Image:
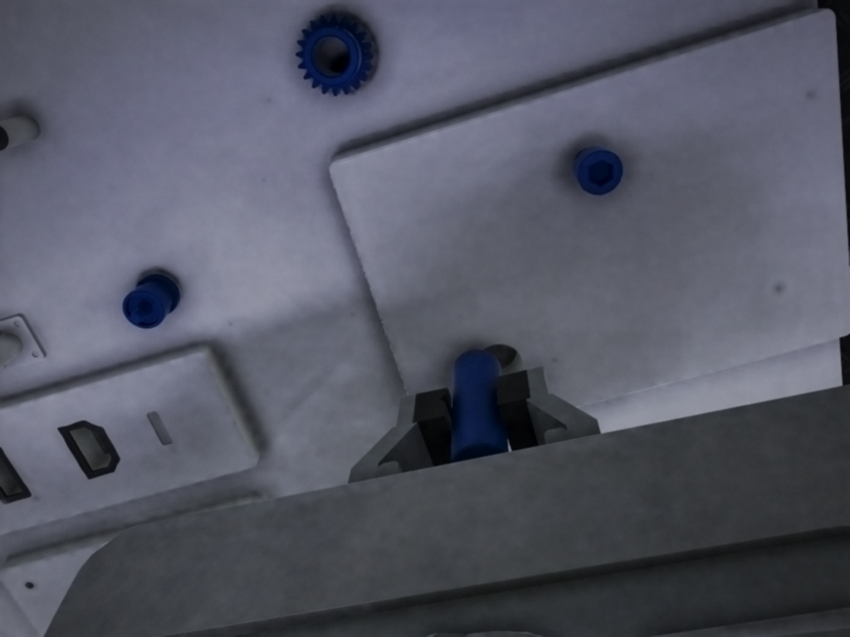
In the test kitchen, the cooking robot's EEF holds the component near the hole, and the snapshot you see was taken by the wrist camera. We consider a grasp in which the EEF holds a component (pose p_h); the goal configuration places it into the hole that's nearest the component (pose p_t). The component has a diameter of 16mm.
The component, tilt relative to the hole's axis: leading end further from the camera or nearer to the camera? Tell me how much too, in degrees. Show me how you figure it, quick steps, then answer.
Leading end at (476, 369)
30 mm back along its center line: (478, 424)
If it were straight, that would be at (485, 416)
The difference has a component of 7.2 px further from the camera
At about 2.91 px/mm, that's 7.2 / 2.91 = 2.5 mm
Its tail end leans asin(2.5 / 30) = 5° that way, so its leading end points nearer to the camera
Answer: 5° nearer
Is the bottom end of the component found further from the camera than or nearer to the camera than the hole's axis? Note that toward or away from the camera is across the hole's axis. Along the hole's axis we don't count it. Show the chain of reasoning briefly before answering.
Leading end at (476, 369), hole at (498, 366)
Gap along the axis ≈ 4.8 mm
Pushed straight in, it lands at (475, 362)
Its miss has a component of 8.8 px nearer to the camera
Scale that way ≈ 2.61 px/mm
Offset = 8.8 / 2.61 = 3.4 mm
Answer: Nearer
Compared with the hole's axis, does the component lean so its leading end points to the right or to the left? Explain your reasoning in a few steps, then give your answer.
Leading end at (476, 369)
30 mm back along its center line: (478, 424)
If it were straight, that would be at (485, 416)
The difference has a component of 8.4 px to the left
At about 3.4 px/mm, that's 8.4 / 3.4 = 2.5 mm
Its tail end leans asin(2.5 / 30) = 5° that way, so its leading end points to the right
Answer: Right
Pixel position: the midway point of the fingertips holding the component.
(477, 396)
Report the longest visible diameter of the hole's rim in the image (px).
49
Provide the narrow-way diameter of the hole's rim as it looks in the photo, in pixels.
43
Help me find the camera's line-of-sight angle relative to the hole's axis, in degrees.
28
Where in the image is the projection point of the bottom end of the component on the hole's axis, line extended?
(499, 373)
